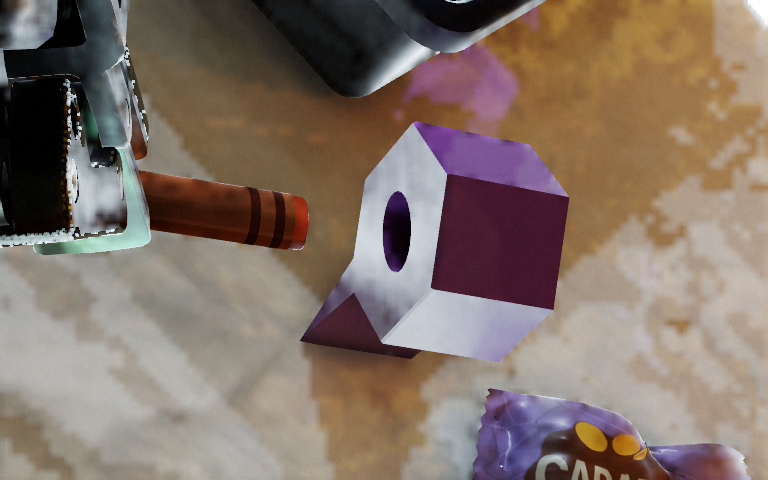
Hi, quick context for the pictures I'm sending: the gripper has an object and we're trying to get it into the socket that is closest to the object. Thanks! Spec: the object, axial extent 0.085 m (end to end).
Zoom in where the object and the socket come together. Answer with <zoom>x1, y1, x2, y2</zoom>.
<zoom>50, 70, 460, 480</zoom>
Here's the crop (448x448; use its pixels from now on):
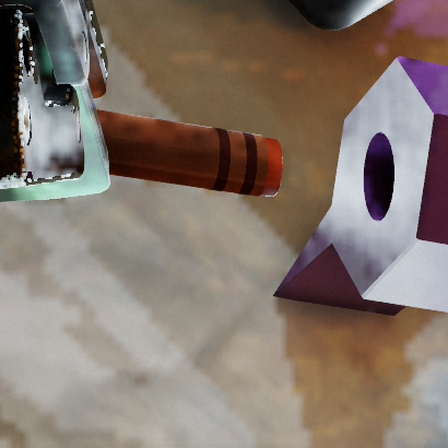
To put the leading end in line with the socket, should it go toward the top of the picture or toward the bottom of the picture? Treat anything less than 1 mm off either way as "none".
Up
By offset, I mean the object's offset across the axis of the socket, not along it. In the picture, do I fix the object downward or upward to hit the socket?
Fix it upward in the picture.
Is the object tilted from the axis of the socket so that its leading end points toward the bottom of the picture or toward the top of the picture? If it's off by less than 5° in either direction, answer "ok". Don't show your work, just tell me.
ok
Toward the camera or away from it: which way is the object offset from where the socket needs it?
Away
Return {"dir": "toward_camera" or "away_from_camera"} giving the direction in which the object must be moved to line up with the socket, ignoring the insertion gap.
{"dir": "toward_camera"}
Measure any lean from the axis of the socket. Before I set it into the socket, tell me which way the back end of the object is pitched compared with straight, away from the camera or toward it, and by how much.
Away from the camera by 4°
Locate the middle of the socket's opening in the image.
(378, 176)
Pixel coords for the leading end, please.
(276, 168)
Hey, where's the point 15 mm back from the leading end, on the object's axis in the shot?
(196, 155)
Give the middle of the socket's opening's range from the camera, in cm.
44.9 cm
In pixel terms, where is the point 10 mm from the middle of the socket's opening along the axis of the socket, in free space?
(328, 167)
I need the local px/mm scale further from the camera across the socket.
2.3
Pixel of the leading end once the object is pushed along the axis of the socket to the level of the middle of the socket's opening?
(372, 185)
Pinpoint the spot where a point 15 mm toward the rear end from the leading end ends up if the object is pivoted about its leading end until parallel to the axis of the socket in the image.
(198, 154)
